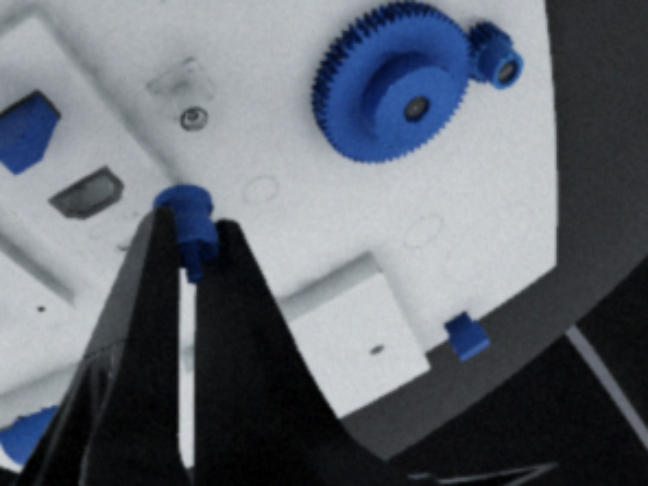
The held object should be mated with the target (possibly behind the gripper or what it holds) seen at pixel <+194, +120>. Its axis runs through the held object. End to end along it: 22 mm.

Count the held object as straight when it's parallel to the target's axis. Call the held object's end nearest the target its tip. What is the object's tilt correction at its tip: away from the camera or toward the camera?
The tip needs 7.7° away from the camera.

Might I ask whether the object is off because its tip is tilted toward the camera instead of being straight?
Yes

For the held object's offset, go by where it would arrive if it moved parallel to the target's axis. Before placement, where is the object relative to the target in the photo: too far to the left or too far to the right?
It's too far to the left.

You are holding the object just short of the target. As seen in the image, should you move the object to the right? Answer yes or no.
Yes

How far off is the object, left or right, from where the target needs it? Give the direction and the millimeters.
10.5 mm left

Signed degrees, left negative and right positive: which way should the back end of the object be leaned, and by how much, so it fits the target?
+6.6°

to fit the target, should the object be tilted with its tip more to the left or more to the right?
left

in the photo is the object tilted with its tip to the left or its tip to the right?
right
